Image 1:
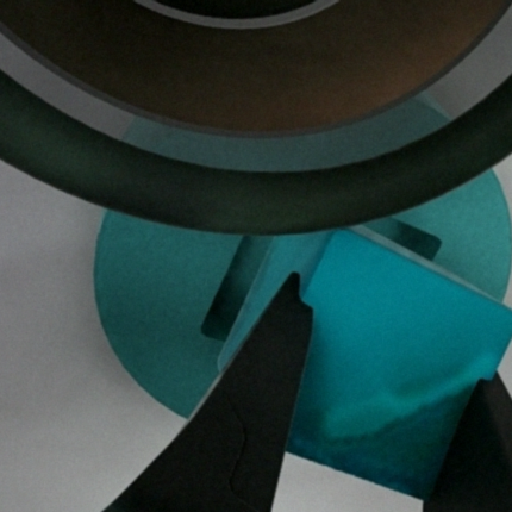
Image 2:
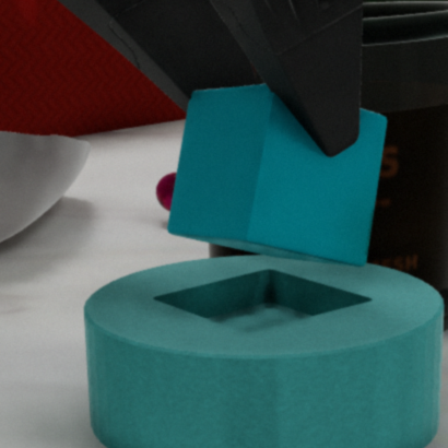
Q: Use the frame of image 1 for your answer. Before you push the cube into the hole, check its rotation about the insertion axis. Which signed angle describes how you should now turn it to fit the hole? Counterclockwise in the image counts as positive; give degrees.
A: +4.1°

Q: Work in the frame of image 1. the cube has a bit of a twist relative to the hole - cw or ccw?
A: cw

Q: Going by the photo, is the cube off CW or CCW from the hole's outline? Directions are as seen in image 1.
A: It's off 4.1° CW.

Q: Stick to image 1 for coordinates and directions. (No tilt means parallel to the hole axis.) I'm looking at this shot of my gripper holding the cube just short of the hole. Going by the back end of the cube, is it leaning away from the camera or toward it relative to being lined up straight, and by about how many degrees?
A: Toward the camera, 18.7°

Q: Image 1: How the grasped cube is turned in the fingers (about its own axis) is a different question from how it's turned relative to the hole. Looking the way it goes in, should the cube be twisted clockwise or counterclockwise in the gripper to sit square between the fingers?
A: It should be twisted counterclockwise in the gripper.

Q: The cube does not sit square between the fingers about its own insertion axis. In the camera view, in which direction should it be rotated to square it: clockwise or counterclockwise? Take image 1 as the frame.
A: Counterclockwise

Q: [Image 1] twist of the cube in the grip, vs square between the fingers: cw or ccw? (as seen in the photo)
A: cw

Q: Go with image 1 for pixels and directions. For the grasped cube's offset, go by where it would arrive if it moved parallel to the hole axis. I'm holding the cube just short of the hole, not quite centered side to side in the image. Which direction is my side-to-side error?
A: Rightward.

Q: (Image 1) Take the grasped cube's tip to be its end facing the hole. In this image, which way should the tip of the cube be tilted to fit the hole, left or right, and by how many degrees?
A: Right, 9.1 degrees

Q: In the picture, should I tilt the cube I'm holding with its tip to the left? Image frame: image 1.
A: No

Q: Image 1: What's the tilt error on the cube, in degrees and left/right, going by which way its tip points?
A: 9.1° left
